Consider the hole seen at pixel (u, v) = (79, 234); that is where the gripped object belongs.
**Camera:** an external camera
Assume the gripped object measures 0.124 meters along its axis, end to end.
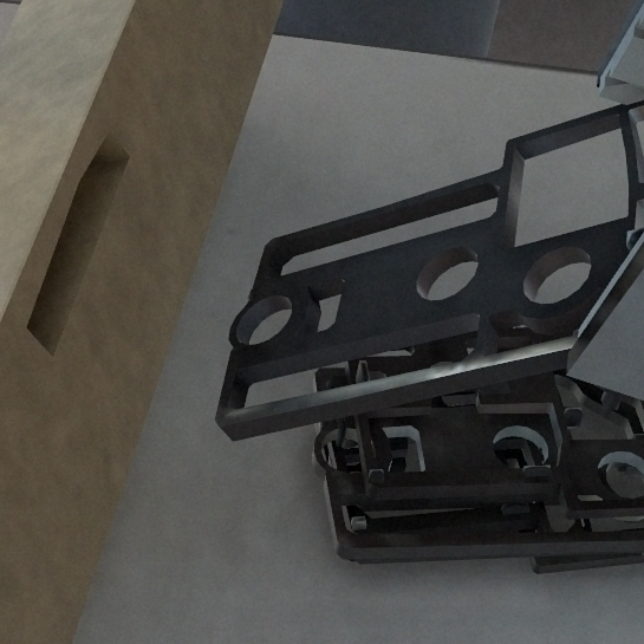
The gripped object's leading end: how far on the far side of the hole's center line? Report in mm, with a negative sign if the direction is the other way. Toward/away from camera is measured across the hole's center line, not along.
16.4
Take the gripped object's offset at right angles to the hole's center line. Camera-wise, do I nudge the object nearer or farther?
nearer
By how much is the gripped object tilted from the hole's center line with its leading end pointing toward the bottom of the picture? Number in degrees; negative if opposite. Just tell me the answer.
2
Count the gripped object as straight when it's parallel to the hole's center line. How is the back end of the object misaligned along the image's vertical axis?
Tilted up
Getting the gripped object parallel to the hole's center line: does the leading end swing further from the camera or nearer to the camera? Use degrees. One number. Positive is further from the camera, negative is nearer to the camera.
0
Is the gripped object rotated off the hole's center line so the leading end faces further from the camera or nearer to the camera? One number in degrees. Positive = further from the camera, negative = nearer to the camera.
0
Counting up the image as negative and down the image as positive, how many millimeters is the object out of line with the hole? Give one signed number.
+20.9 mm
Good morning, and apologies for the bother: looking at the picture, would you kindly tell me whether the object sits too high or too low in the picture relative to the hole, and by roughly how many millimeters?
Too low, by 20.9 mm
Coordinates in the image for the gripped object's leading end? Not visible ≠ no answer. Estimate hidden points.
(234, 339)
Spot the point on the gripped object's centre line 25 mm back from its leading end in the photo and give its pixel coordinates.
(376, 302)
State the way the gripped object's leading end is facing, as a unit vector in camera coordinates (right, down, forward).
[-0.78, 0.26, 0.57]
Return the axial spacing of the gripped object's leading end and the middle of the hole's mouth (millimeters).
12.3
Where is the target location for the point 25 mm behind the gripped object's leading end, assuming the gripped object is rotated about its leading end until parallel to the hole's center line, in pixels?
(379, 309)
